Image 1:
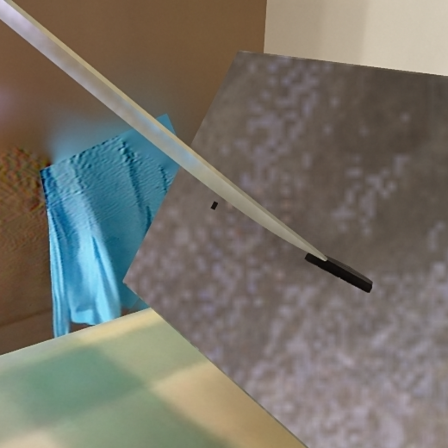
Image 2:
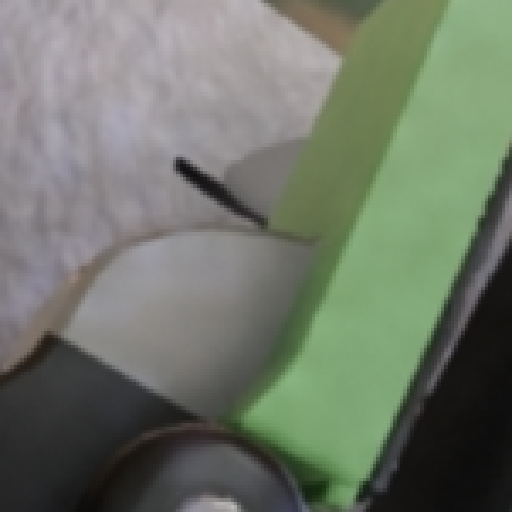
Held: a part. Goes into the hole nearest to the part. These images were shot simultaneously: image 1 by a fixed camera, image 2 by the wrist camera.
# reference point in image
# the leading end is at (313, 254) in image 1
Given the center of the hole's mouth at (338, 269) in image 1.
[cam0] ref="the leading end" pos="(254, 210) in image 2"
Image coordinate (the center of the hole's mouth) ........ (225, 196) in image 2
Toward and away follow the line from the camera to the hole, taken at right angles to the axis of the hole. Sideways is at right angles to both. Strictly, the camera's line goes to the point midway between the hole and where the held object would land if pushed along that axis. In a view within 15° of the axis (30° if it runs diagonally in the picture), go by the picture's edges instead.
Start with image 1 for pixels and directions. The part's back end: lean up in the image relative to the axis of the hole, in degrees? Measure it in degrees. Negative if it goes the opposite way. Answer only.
4
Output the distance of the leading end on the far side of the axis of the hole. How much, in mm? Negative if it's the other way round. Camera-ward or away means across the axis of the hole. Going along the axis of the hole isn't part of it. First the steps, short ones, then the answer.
Image 1: leading end at (313, 254), hole at (338, 269)
Image 2: leading end at (254, 210), hole at (225, 196)
Let g be the gap along the axis, d the offset away from image 1's camera, and s the offset downward in image 1
s ≈ -0.2 mm
In image 1 it looks 4.8 mm out along the axis: 0.67 g + 0.74 d = 4.8
In image 2 it looks 3.2 mm across the axis (down is positive): 0.84 d - 0.54 s = 3.2
Solving: g = 3.1 mm, d = 3.7 mm
Answer: 3.7
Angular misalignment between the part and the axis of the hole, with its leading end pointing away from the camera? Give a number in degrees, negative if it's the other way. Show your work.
Leading end at (313, 254)
50 mm back along its center line: (58, 75)
If it were straight, that would be at (34, 98)
The difference has a component of 9.1 px toward the camera
At about 2.95 px/mm, that's 9.1 / 2.95 = 3.1 mm
Its back end leans asin(3.1 / 50) = 4° that way, so its leading end points away from the camera
Answer: 4
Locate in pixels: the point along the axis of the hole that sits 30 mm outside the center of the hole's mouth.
(205, 195)
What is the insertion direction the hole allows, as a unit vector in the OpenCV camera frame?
[0.68, 0.28, 0.68]
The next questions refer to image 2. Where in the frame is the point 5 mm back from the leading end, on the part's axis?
(265, 205)
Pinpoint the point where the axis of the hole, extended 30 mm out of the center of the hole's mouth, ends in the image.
(314, 155)
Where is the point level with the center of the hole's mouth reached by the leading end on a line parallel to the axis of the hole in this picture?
(246, 213)
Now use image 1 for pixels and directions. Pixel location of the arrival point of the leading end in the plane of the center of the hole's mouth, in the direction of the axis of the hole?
(324, 260)
